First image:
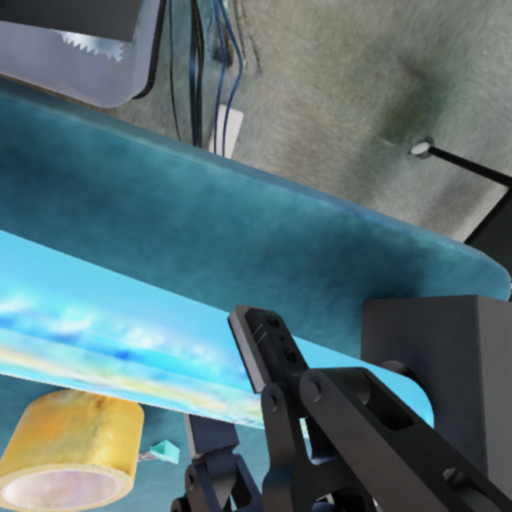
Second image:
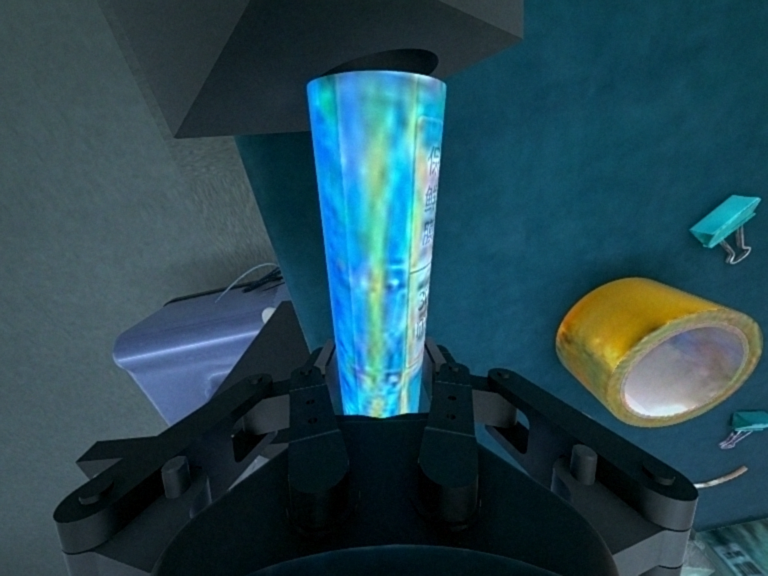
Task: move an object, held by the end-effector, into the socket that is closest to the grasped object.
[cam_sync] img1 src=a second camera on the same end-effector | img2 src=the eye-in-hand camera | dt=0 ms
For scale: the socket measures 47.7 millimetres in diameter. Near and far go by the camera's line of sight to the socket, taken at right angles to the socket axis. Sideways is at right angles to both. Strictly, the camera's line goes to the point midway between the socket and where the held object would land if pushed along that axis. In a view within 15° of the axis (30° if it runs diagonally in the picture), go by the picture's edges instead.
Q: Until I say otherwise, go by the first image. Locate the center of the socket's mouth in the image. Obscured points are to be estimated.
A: [395, 399]
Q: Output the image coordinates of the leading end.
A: [397, 413]
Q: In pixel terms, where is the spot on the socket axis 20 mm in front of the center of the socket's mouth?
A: [371, 398]
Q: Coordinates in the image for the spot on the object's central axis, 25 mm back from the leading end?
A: [369, 405]
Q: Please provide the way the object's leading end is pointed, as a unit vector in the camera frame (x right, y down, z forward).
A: [0.85, 0.39, 0.36]
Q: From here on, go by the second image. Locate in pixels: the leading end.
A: [376, 88]
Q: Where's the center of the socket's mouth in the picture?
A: [372, 82]
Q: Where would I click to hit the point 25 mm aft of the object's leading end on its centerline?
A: [377, 169]
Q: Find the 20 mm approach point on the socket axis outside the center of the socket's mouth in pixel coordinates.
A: [383, 143]
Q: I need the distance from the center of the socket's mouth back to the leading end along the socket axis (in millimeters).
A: 4.4
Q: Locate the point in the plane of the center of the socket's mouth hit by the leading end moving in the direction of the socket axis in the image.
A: [374, 72]
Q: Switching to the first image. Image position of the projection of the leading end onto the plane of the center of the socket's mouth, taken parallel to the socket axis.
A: [402, 413]
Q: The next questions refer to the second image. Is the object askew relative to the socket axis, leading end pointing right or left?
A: right
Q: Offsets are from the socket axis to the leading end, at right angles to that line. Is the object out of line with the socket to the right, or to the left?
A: right
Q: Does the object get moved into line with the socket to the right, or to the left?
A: left
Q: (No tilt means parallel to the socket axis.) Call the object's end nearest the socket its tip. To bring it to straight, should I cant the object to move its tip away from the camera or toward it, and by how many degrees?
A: Tip away from the camera, 3.4°
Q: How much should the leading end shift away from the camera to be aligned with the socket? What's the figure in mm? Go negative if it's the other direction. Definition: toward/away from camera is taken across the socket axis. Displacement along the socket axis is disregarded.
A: +9.0
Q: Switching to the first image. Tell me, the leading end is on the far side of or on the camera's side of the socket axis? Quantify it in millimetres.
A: 4.0 mm to the camera's side
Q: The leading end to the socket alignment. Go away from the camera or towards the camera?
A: away
